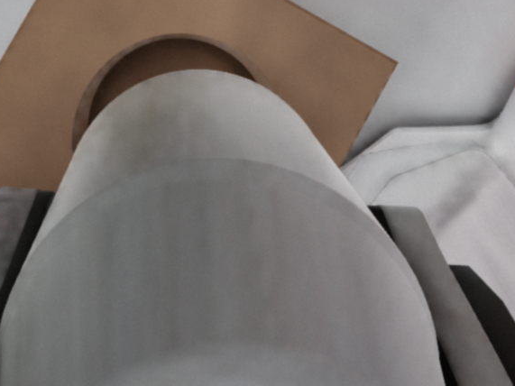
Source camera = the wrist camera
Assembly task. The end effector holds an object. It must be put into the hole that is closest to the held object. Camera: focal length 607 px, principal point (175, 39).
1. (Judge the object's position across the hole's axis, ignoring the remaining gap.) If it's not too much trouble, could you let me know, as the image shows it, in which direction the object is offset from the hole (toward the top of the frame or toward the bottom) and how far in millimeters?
Toward the bottom of the frame, 6.2 mm
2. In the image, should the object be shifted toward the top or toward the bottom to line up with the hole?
Toward the top
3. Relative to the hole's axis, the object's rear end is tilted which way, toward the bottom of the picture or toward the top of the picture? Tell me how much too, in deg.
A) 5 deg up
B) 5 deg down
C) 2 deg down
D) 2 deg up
B
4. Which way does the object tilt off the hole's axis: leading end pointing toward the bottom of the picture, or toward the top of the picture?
up
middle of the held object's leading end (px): (197, 199)
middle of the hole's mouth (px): (180, 141)
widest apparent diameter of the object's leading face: 261 px
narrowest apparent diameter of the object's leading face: 255 px
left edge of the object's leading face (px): (67, 199)
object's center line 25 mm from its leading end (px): (204, 260)
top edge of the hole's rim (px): (180, 33)
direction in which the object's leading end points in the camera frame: [0.00, -0.05, 1.00]
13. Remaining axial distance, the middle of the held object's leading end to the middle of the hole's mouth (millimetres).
Unclear from nearly end-on: probably 26 to 40 mm. A look from the side would help.
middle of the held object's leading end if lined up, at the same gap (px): (182, 162)
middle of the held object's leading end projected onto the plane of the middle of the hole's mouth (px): (192, 170)
